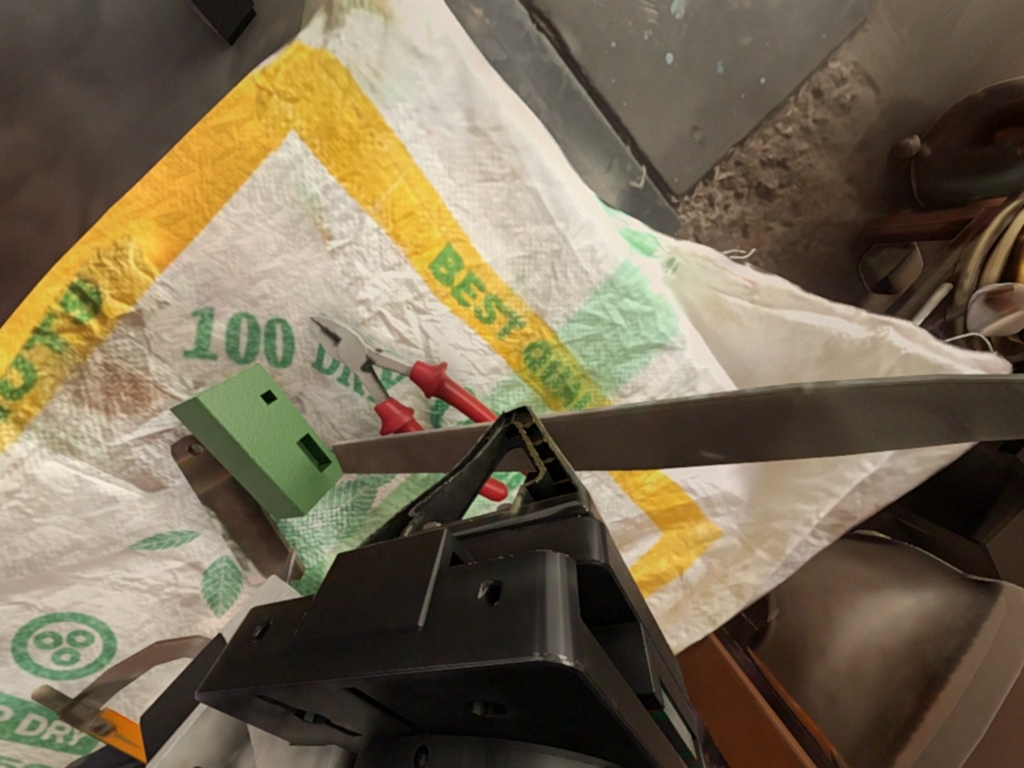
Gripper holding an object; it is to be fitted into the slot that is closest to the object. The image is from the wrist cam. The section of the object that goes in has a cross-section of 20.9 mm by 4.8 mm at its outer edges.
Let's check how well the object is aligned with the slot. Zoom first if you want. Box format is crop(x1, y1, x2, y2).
crop(280, 380, 470, 570)
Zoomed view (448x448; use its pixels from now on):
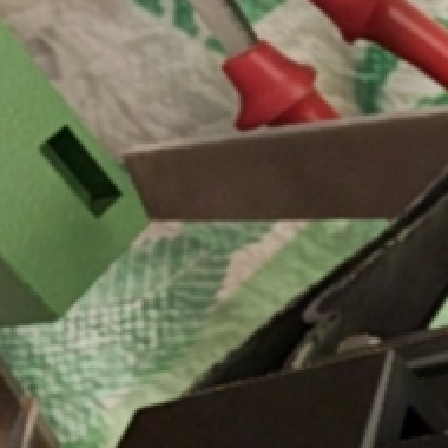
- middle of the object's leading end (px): (141, 184)
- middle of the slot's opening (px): (81, 172)
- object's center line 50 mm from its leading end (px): (260, 174)
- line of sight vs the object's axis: 31°
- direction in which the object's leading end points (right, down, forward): [-0.83, 0.16, 0.54]
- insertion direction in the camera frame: [-0.86, 0.23, 0.44]
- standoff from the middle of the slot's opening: 25 mm
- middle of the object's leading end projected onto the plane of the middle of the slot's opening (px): (84, 197)

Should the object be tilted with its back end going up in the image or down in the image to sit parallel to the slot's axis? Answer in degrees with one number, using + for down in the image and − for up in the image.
-4

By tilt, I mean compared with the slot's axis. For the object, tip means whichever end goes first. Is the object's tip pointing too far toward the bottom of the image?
No

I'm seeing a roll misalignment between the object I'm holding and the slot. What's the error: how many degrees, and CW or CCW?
15° CW

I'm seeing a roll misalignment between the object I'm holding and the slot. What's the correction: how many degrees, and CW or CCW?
15° CCW
